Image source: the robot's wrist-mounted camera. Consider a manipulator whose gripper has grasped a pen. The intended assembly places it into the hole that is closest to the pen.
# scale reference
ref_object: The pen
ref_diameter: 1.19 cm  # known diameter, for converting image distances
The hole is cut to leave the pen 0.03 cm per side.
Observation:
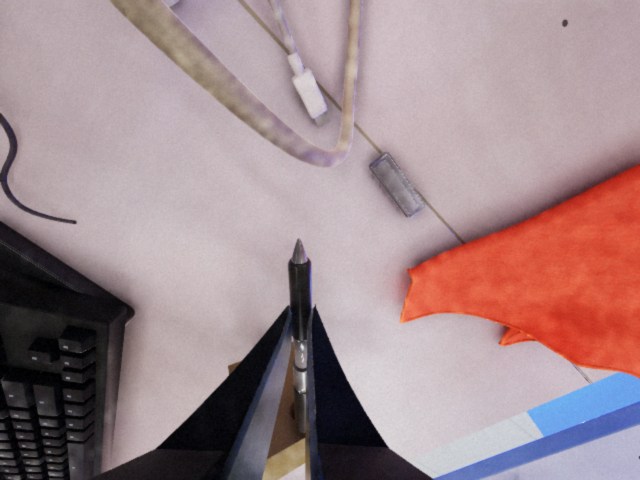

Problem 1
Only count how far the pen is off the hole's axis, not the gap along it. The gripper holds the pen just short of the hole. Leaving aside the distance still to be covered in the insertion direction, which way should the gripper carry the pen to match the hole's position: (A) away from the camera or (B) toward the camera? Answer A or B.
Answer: A

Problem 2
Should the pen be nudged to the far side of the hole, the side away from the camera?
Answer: Yes

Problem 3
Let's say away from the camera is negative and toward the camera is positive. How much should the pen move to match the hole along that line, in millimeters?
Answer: -8.1 mm

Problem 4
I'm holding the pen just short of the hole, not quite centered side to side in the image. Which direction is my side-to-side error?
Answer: Rightward.

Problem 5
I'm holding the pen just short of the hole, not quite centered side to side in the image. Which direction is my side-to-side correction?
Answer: Leftward.
